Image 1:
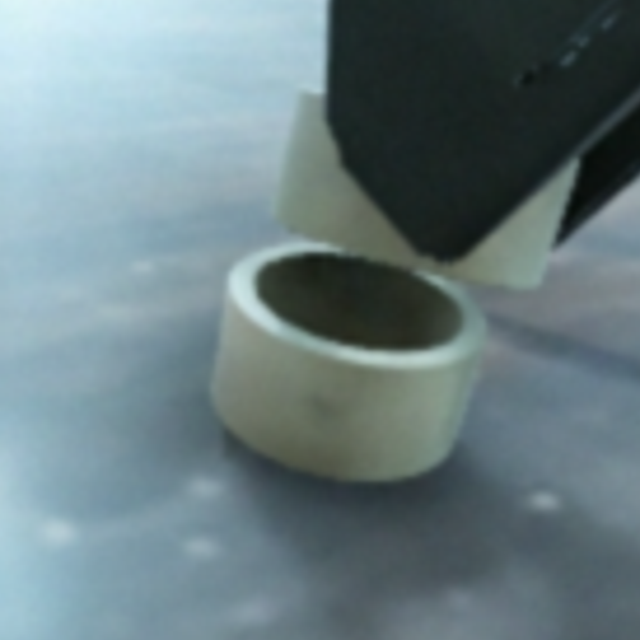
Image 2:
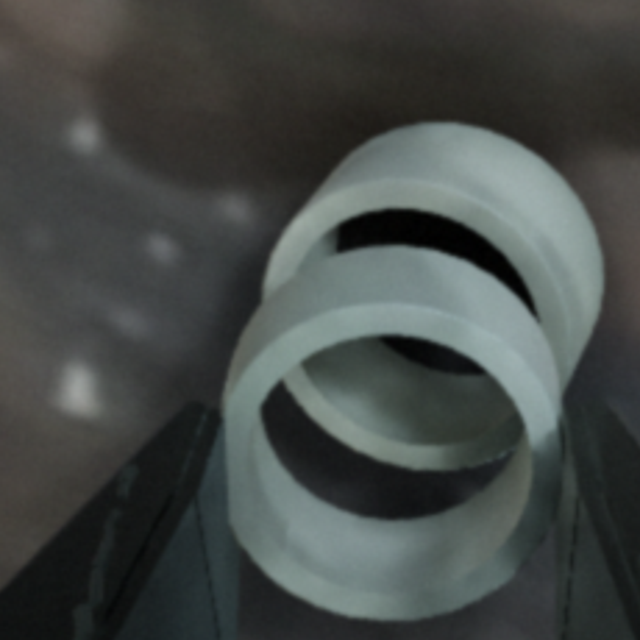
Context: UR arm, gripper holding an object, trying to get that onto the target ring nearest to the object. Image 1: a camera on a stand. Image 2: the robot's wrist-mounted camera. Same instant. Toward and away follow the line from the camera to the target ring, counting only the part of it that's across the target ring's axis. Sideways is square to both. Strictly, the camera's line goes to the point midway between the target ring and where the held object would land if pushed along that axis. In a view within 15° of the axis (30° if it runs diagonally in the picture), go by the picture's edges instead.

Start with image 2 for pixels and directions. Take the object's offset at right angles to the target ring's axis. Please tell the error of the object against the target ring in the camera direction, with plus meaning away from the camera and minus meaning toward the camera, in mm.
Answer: +2.1 mm
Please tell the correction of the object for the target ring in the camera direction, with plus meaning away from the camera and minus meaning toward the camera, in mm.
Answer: -2.1 mm
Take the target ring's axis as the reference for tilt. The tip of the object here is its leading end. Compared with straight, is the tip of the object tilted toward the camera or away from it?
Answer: The tip is tilted 10° away from the camera.
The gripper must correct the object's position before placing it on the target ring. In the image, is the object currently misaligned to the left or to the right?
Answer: To the right
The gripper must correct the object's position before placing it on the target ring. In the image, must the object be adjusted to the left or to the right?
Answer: To the left
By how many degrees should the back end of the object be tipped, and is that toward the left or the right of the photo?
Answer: 11°, toward the left.
